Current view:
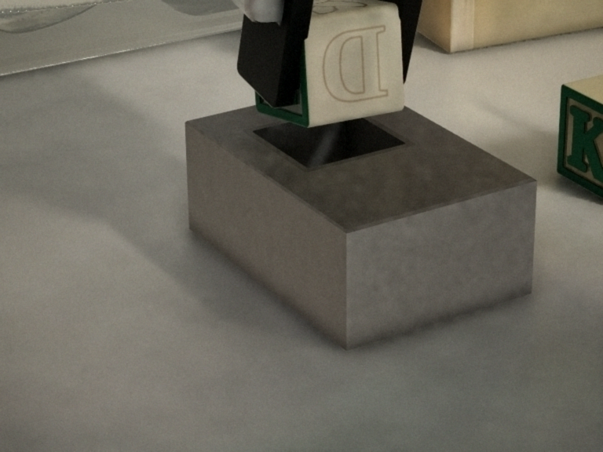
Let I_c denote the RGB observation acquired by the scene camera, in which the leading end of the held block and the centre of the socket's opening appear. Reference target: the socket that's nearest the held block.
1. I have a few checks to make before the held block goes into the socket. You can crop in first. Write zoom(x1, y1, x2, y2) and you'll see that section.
zoom(180, 10, 450, 280)
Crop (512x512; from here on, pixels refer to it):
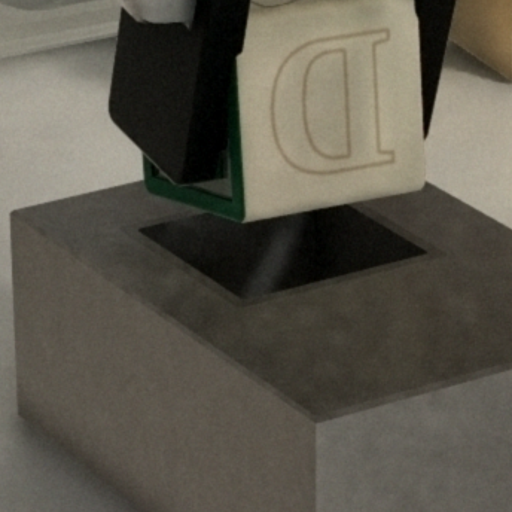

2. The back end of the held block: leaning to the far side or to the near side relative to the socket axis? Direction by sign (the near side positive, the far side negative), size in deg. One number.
-10

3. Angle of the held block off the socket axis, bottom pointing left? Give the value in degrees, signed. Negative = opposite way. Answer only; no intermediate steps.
-3

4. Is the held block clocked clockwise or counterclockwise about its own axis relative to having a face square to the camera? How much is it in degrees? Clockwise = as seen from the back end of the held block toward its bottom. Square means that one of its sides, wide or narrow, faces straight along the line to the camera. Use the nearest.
30 deg counterclockwise

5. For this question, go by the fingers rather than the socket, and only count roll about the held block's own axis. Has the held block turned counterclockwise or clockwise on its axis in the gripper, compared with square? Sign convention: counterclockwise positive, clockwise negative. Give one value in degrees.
-2

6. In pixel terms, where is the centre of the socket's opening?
[281, 241]

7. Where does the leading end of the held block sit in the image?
[283, 192]

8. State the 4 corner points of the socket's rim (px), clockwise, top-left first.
[135, 229], [316, 186], [429, 253], [243, 300]

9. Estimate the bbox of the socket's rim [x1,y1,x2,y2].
[135, 186, 429, 300]

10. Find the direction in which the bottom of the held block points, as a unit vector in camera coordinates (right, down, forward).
[0.06, 0.96, 0.27]

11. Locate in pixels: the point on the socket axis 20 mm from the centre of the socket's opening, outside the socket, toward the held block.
[280, 113]

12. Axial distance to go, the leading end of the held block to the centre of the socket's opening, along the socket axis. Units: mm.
7.4 mm

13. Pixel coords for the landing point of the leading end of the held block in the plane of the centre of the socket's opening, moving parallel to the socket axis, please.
[284, 239]
